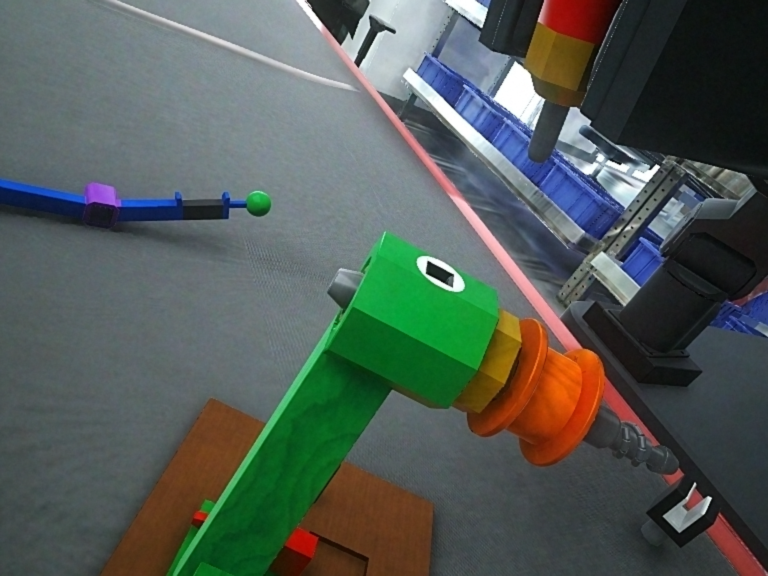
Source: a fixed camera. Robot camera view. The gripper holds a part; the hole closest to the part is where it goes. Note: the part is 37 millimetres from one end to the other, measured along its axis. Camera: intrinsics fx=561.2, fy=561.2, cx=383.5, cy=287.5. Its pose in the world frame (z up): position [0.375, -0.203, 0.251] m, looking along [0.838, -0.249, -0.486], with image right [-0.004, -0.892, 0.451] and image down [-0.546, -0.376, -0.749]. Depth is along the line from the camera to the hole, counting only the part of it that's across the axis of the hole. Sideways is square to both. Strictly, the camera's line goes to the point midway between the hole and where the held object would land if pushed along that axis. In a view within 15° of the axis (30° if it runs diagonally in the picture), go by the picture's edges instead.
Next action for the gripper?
Tilt the part's rear end 13.2° right and 10.9° away from the camera, pivoting on its lower end. Move the part 4 mm left and 1 mm away from the camera. Then slide it straight in.
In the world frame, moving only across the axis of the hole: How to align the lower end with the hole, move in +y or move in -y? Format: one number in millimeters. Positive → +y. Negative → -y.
+3
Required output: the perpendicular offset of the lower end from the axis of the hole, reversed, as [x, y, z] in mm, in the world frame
[2.7, 2.8, 0.0]
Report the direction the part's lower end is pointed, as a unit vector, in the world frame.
[0.08, -0.28, -0.96]
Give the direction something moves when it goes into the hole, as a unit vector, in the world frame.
[0.00, 0.00, -1.00]
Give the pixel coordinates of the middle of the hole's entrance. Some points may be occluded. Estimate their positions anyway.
[440, 273]
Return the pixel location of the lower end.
[536, 160]
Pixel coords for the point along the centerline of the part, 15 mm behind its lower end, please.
[563, 87]
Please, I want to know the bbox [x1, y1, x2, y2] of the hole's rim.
[427, 260, 453, 286]
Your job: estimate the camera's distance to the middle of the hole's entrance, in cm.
13.4 cm
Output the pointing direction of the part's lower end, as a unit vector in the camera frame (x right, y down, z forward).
[-0.18, 0.78, 0.61]
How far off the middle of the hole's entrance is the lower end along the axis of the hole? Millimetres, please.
34 mm
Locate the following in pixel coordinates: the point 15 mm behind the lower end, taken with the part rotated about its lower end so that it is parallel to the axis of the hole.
[581, 92]
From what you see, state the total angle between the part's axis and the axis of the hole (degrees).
17.1°
